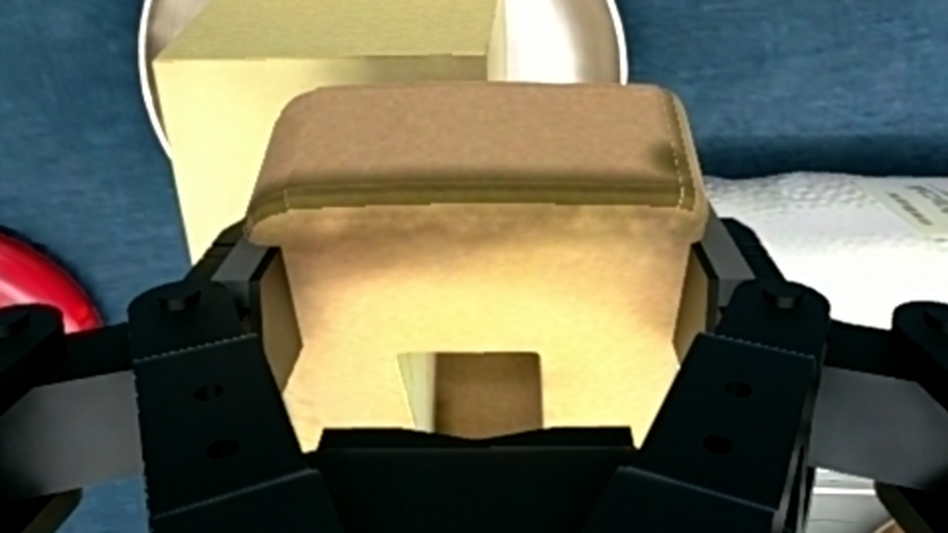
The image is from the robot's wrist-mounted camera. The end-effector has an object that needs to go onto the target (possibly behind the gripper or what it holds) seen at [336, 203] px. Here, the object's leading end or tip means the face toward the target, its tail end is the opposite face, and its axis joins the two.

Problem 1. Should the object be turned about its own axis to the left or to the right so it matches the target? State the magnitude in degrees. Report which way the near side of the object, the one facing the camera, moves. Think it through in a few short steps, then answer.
Across its leading end, its midline runs from (316, 280) to (649, 279)
Matched to the target, that would run from (316, 281) to (649, 279)
So it's rolled about 0°
Final answer: 0°
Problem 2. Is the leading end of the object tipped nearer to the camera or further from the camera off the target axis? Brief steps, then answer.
If it were straight, the object would be seen about 38° from end-on
It's seen about 51° from end-on
Its tail end leans 51 - 38 = 13° further from the camera, so its leading end points nearer to the camera
Final answer: nearer
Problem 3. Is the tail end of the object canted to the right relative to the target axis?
yes
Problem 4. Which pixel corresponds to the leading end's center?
(483, 280)
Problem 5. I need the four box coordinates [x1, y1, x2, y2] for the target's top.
[150, 60, 495, 327]
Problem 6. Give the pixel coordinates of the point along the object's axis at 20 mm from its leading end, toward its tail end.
(481, 365)
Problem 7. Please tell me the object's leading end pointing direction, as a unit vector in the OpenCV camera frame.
[-0.02, -0.60, 0.80]
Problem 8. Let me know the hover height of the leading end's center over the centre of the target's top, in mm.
20.1
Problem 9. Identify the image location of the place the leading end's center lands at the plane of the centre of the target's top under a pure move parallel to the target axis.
(486, 224)
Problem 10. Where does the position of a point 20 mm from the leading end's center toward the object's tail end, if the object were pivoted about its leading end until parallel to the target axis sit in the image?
(480, 348)
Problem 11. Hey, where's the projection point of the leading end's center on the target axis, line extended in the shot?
(318, 258)
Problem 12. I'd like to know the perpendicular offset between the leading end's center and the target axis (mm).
33.8
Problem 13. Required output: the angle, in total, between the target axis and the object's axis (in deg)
13
